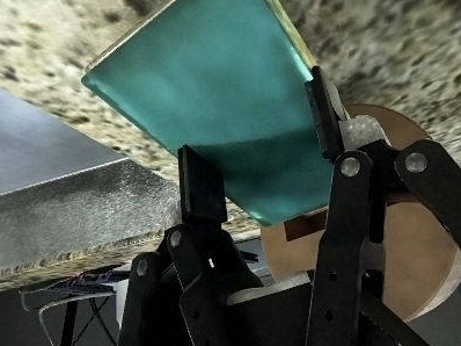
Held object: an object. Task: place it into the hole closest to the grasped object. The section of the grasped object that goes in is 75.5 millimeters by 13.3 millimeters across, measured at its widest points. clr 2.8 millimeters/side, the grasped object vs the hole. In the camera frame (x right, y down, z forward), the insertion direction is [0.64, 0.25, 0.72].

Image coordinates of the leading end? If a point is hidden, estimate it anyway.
[320, 199]

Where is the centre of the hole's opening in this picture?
[336, 207]

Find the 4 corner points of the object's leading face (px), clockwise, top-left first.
[267, 210], [380, 166], [385, 185], [266, 228]

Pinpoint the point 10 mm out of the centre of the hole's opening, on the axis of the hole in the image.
[326, 205]

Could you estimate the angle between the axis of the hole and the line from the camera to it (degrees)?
32°

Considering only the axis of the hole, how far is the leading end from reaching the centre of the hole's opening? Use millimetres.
10 mm

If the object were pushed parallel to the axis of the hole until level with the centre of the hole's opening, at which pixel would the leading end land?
[329, 201]

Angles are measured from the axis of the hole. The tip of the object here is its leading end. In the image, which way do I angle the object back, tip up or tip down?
Tip up

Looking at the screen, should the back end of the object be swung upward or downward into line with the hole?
downward

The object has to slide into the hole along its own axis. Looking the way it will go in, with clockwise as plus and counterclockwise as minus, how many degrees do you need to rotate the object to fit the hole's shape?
+3°

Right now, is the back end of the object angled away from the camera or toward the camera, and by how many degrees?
Away from the camera, 2 degrees

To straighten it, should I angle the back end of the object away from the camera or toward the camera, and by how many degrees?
Toward the camera, 2 degrees

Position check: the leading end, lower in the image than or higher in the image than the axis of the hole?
Higher

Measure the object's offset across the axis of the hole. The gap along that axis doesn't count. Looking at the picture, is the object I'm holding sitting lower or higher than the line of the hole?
higher

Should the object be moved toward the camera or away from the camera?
toward the camera

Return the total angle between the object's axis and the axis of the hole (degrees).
24°
